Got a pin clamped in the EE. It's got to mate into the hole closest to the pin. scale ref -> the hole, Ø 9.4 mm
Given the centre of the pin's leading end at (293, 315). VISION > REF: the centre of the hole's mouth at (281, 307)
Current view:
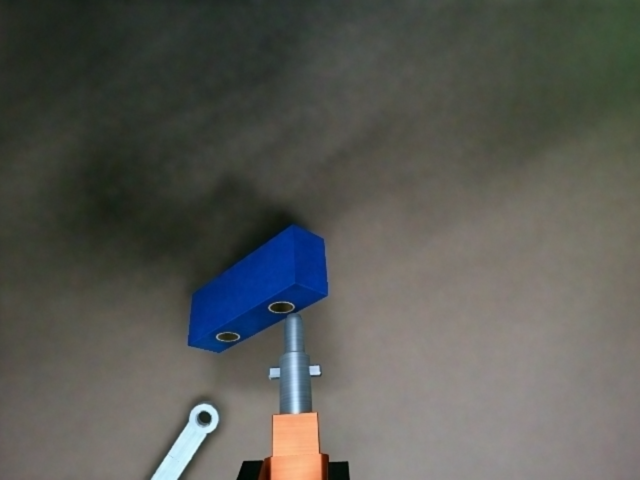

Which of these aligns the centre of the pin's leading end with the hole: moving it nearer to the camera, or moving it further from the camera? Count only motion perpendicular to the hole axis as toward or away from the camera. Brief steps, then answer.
Leading end at (293, 315), hole at (281, 307)
Gap along the axis ≈ 3.1 mm
Pushed straight in, it lands at (293, 308)
Its miss has a component of 1.9 px further from the camera
Scale that way ≈ 1.04 px/mm
Offset = 1.9 / 1.04 = 1.8 mm
=> Nearer
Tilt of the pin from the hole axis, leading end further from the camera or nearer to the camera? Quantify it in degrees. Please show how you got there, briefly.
Leading end at (293, 315)
50 mm back along its center line: (296, 444)
If it were straight, that would be at (298, 445)
The difference has a component of 1.1 px nearer to the camera
At about 0.53 px/mm, that's 1.1 / 0.53 = 2.1 mm
Its rear end leans asin(2.1 / 50) = 2° that way, so its leading end points further from the camera
=> Further, 2°
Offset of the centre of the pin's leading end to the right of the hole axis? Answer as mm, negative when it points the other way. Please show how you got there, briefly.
Leading end at (293, 315), hole at (281, 307)
Gap along the axis ≈ 3.1 mm
Pushed straight in, it lands at (293, 308)
Its miss has a component of 12.0 px to the right
Scale that way ≈ 2.41 px/mm
Offset = 12.0 / 2.41 = 5.0 mm
=> 5.0
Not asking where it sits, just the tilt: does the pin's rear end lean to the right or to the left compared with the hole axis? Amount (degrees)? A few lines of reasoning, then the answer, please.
Leading end at (293, 315)
50 mm back along its center line: (296, 444)
If it were straight, that would be at (298, 445)
The difference has a component of 1.8 px to the left
At about 2.84 px/mm, that's 1.8 / 2.84 = 0.6 mm
Its rear end leans asin(0.6 / 50) = 1° that way, so its leading end points to the right
=> Left, 1°
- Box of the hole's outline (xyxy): [270, 302, 292, 312]
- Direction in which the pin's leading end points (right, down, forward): [-0.05, -0.81, 0.59]
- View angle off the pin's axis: 63°
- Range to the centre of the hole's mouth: 19.5 cm
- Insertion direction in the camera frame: [-0.06, -0.83, 0.55]
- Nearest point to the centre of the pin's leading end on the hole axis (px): (281, 314)
